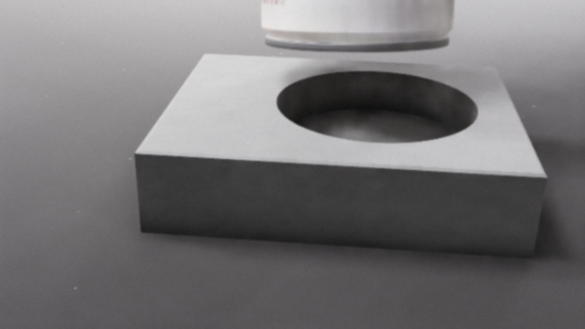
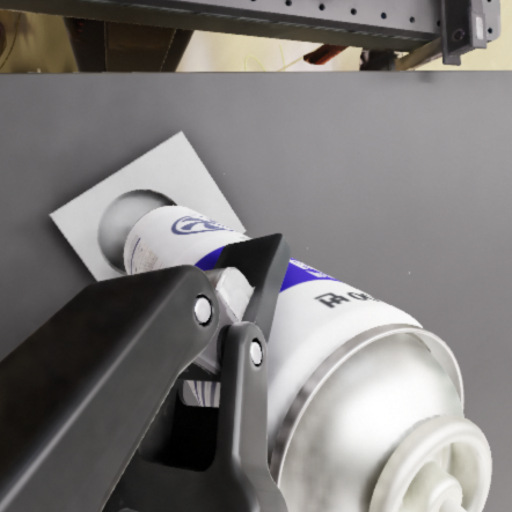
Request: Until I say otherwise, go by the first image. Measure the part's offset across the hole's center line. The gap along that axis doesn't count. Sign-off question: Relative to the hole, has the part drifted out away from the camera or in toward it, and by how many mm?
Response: Out away from the camera, 16 mm

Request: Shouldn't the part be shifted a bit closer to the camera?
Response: Yes

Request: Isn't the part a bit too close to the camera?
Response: No

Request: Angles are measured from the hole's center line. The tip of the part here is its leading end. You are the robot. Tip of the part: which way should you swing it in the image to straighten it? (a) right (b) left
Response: b

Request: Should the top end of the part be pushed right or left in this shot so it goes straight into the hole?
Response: Right.

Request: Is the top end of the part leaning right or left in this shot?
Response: Left.

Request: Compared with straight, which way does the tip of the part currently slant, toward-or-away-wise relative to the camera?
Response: Toward the camera

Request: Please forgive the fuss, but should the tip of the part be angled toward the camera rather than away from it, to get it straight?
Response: No

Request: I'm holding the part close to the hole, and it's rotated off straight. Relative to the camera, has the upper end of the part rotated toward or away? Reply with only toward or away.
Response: away

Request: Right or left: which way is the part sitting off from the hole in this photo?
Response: left

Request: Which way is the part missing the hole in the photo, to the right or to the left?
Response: It's missing it to the left.
